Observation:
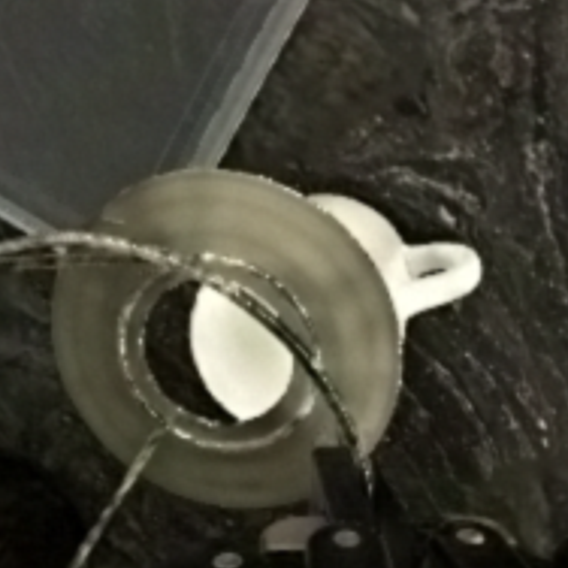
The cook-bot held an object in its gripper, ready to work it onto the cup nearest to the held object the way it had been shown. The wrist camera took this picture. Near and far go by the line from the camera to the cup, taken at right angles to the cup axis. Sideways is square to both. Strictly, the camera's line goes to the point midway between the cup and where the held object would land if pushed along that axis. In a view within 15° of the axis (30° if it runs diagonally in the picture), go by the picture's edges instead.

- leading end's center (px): (217, 351)
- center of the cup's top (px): (292, 345)
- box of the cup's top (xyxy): [188, 240, 400, 439]
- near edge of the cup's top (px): (346, 257)
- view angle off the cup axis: 26 degrees
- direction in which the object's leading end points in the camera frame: [0.30, -0.43, 0.85]
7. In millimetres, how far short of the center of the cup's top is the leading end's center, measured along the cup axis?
Can't tell exactly at this size: roughly 72 to 104 mm. A closer look would help.
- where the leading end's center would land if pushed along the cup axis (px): (278, 263)
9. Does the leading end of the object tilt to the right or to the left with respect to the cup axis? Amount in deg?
1 degree right
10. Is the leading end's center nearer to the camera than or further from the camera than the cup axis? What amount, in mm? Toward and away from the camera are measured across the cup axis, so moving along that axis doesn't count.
25 mm nearer
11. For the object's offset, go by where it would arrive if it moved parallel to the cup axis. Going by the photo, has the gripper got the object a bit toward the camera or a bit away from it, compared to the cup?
A bit toward the camera, 25 mm.
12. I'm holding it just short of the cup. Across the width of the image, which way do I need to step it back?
To the right.
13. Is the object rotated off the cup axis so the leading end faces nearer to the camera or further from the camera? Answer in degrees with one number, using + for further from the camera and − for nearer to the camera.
0
